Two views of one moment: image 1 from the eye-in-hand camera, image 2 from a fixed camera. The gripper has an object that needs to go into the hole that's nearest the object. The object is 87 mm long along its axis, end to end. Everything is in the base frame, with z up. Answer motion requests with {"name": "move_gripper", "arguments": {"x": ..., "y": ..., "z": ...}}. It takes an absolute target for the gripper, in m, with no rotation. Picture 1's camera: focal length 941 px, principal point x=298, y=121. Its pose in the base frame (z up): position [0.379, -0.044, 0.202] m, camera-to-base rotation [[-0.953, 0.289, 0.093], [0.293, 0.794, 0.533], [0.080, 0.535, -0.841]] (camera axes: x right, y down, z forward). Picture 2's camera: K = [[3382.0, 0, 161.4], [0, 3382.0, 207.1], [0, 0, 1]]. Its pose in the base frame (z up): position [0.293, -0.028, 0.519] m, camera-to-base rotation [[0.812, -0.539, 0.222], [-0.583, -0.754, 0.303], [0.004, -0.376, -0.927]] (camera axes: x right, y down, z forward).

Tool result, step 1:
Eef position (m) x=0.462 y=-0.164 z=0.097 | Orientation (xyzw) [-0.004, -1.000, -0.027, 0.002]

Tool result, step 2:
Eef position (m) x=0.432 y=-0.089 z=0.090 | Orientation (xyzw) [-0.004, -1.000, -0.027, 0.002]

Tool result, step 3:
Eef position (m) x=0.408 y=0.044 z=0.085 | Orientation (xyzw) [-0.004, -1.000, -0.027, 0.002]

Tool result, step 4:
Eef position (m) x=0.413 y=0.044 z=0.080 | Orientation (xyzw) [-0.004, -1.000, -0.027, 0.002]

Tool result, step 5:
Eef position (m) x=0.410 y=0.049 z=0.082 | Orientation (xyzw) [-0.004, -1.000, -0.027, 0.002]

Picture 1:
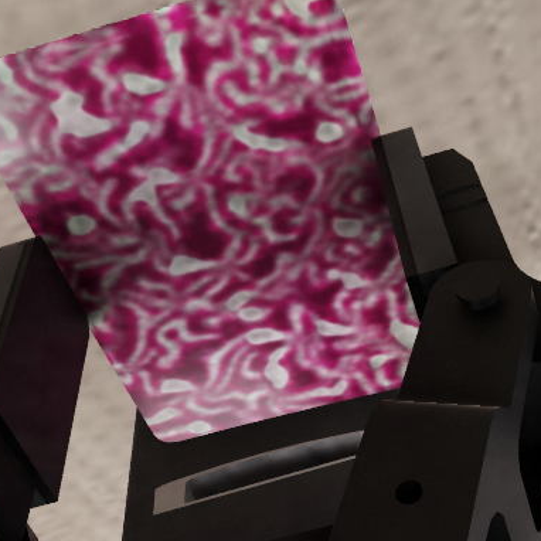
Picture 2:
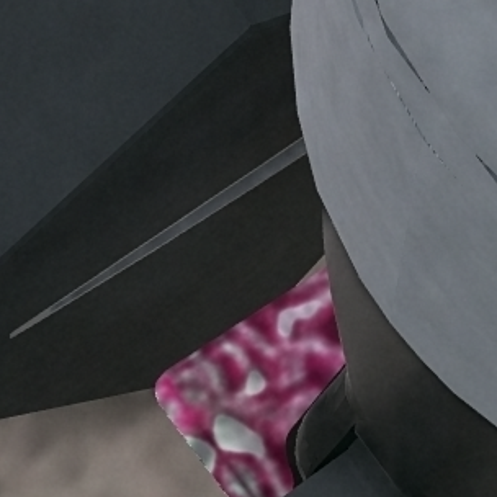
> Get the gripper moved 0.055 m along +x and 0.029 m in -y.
{"name": "move_gripper", "arguments": {"x": 0.465, "y": 0.020, "z": 0.082}}
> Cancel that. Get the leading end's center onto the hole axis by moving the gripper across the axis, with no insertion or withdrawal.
{"name": "move_gripper", "arguments": {"x": 0.409, "y": 0.049, "z": 0.078}}
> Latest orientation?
[-0.004, -1.000, -0.027, 0.002]
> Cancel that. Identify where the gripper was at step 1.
x=0.462 y=-0.164 z=0.097
